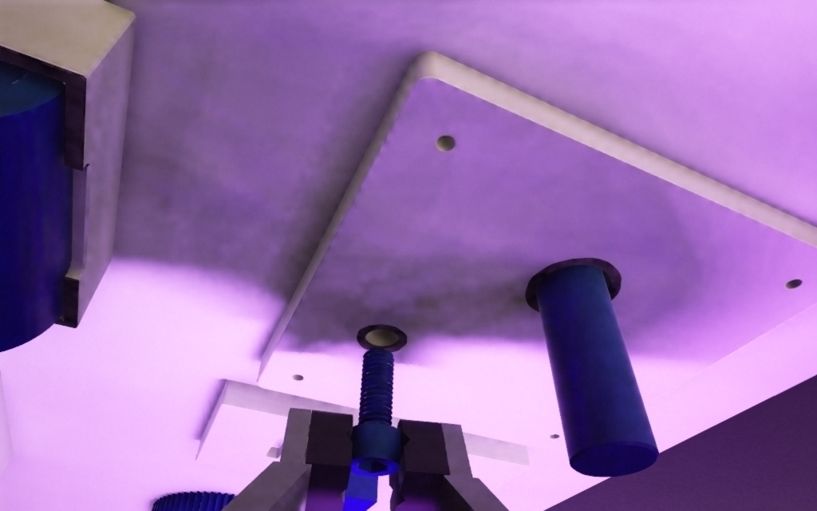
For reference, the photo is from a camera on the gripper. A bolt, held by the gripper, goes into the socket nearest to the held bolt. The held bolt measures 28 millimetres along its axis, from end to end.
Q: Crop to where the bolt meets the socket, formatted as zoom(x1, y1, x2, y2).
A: zoom(320, 290, 510, 480)
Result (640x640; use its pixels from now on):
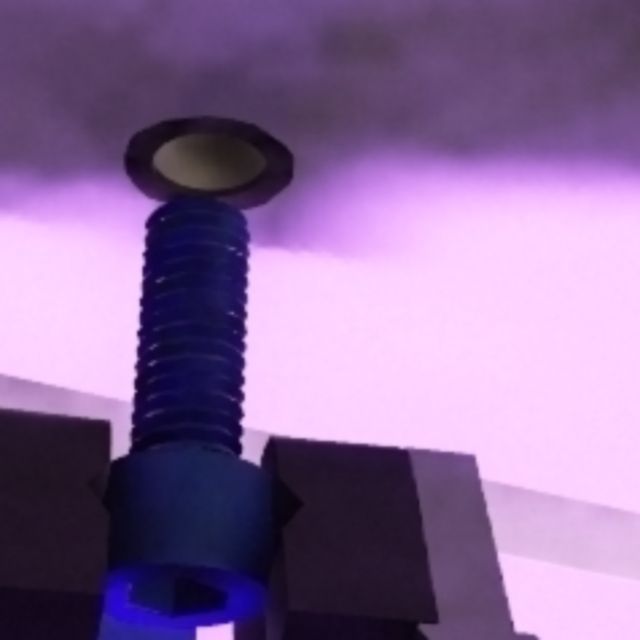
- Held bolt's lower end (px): (198, 224)
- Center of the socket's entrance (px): (209, 166)
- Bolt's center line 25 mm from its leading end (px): (180, 553)
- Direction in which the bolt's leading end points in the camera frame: [0.01, -0.76, 0.65]
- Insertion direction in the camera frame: [0.01, -0.74, 0.68]
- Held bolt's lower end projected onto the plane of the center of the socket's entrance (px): (200, 177)
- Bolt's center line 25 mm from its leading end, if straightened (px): (182, 547)
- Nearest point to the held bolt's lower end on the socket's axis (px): (207, 214)

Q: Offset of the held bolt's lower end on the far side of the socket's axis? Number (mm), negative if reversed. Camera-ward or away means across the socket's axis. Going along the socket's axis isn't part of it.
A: +2

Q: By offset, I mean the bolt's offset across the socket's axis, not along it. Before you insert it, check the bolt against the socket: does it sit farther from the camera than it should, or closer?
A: Farther

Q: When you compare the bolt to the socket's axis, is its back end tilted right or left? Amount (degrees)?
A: 0°

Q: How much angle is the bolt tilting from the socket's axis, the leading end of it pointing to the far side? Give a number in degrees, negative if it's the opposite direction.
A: -2

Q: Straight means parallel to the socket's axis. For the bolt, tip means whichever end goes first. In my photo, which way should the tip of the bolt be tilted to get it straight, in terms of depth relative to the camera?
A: Away from the camera
